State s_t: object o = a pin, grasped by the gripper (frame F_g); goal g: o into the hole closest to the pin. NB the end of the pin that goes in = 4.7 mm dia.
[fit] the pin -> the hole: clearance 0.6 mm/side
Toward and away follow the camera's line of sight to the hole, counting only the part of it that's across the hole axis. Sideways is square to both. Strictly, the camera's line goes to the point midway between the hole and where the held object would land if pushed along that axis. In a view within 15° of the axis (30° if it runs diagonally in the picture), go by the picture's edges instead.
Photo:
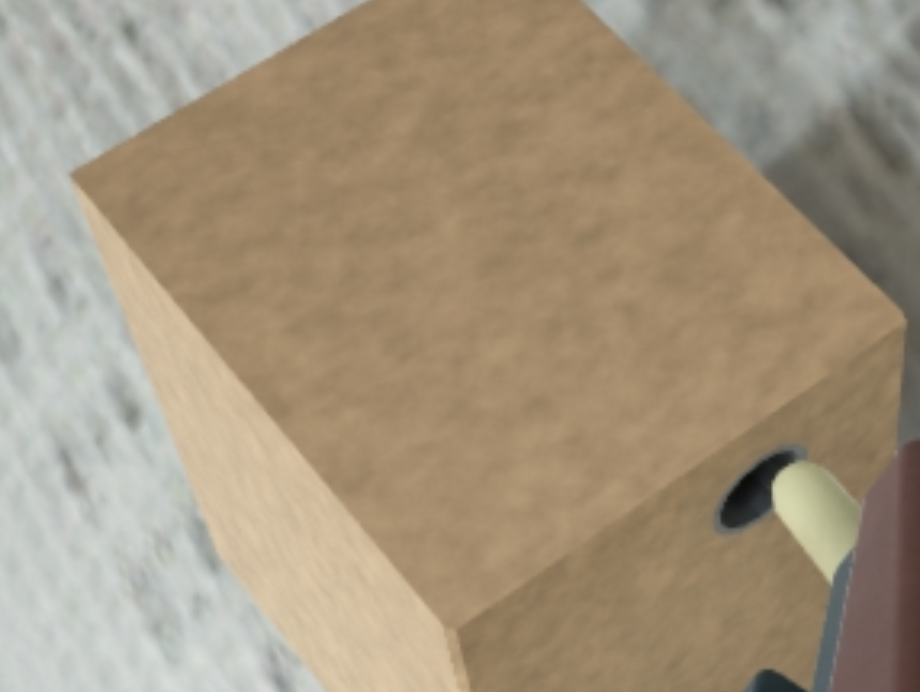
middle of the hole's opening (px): (760, 489)
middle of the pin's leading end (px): (790, 478)
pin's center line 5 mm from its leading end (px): (844, 541)
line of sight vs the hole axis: 66 deg
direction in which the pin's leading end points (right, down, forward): [-0.53, -0.64, 0.55]
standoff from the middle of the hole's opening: 3.8 mm

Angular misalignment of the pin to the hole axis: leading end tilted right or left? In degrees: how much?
right, 3 deg

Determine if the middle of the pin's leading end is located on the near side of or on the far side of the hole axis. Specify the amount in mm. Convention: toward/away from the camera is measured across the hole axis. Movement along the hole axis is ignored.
near side, 7.1 mm

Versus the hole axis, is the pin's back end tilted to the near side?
yes

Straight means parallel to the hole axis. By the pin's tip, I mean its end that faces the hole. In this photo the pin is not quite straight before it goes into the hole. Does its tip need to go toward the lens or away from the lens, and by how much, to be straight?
Toward the lens, 8°
